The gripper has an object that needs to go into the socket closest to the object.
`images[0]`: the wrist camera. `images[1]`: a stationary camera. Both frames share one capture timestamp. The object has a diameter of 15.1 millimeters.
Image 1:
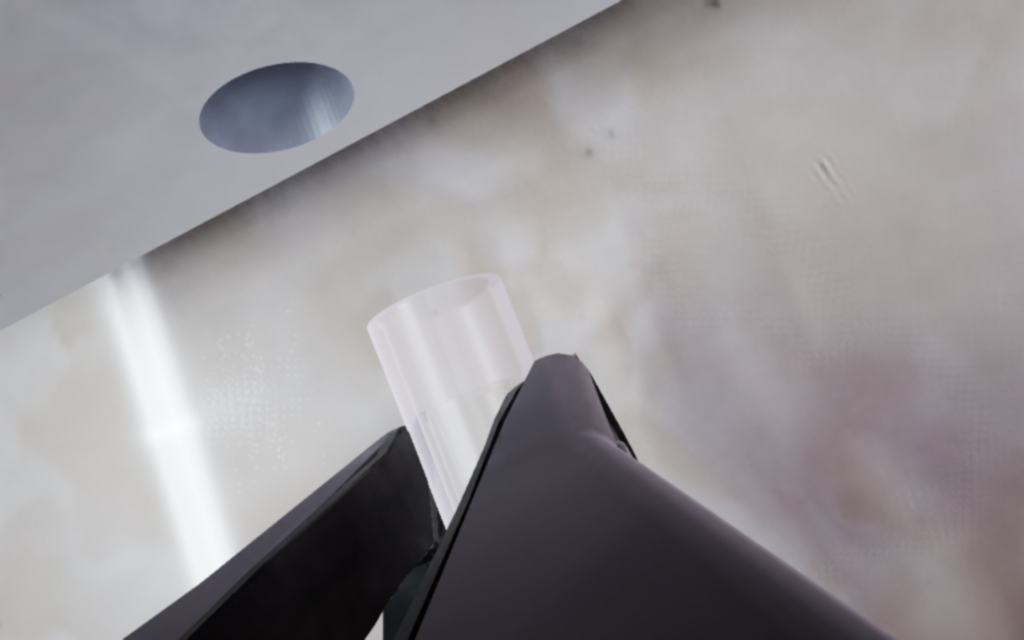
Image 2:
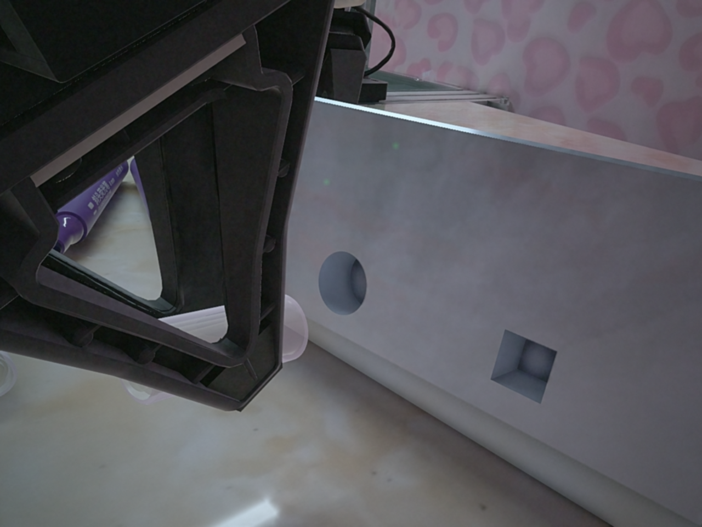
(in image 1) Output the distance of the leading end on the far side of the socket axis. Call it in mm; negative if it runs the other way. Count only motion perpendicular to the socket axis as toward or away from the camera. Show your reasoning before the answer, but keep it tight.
Image 1: leading end at (434, 302), socket at (279, 111)
Image 2: leading end at (285, 326), socket at (341, 283)
Let g be the gap along the axis, d the offset away from image 1's camera, and s the offset to the right in image 1
s ≈ 8.8 mm
In image 1 it looks 23.0 mm out along the axis: 0.85 g + 0.52 d - 0.03 s = 23.0
In image 2 it looks 8.4 mm across the axis (down is positive): 0.71 d + 0.7 s = 8.4
Solving: g = 25.4 mm, d = 3.2 mm
Final answer: 3.2

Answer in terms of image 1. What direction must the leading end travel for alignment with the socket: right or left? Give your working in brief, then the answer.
Leading end at (434, 302), socket at (279, 111)
Gap along the axis ≈ 25.3 mm
Pushed straight in, it lands at (361, 101)
Its miss has a component of 80.3 px right
Scale that way ≈ 9.09 px/mm
Offset = 80.3 / 9.09 = 8.8 mm
Final answer: Left

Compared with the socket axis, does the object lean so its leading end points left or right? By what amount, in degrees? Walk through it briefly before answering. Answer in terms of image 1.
Leading end at (434, 302)
10 mm back along its center line: (468, 390)
If it were straight, that would be at (466, 389)
The difference has a component of 2.5 px right
At about 9.62 px/mm, that's 2.5 / 9.62 = 0.3 mm
Its back end leans asin(0.3 / 10) = 2° that way, so its leading end points left
Final answer: Left, 2 degrees

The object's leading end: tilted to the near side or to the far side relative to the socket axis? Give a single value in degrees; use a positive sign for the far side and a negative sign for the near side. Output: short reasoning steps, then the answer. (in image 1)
If it were straight, the object would be seen about 74° from end-on
It's seen about 78° from end-on
Its back end leans 78 - 74 = 4° to the far side, so its leading end points to the near side
Final answer: -4
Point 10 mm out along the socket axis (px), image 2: (315, 286)
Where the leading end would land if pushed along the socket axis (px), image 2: (356, 314)

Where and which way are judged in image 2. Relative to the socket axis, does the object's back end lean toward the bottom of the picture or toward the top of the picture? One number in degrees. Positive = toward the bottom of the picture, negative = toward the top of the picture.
4

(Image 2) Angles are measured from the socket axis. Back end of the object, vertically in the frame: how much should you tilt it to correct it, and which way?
4°, up
